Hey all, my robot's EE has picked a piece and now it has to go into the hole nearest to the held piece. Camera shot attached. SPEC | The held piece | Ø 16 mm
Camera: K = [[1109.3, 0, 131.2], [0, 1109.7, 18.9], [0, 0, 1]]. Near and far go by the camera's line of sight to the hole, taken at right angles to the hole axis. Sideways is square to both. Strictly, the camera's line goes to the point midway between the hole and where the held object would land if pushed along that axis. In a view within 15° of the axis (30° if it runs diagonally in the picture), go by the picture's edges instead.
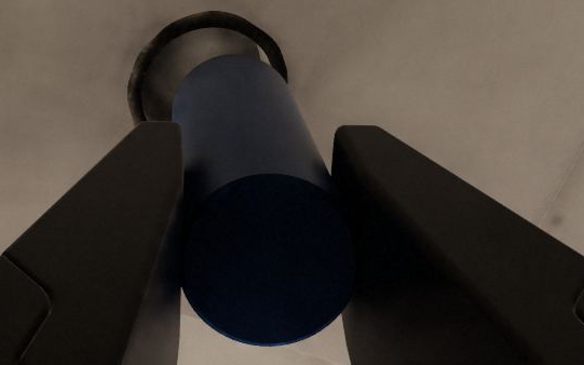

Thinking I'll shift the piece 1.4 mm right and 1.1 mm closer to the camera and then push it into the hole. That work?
No. That move goes the wrong way. Tilt the piece's back end 4.8 degrees right and 10.9 degrees farther from the camera, pivoting on its leading end. Shift the piece 1.4 mm left and 1.1 mm closer to the camera. Then guide it straight in.

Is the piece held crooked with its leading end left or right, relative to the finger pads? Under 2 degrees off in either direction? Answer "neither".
neither
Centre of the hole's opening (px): (208, 92)
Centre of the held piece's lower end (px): (233, 113)
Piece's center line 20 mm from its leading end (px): (244, 160)
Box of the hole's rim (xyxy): [141, 27, 275, 154]
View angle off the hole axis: 24.4 degrees
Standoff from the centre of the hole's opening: 7.1 mm
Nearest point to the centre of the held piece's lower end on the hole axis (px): (220, 112)
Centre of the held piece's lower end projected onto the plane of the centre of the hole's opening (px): (221, 93)
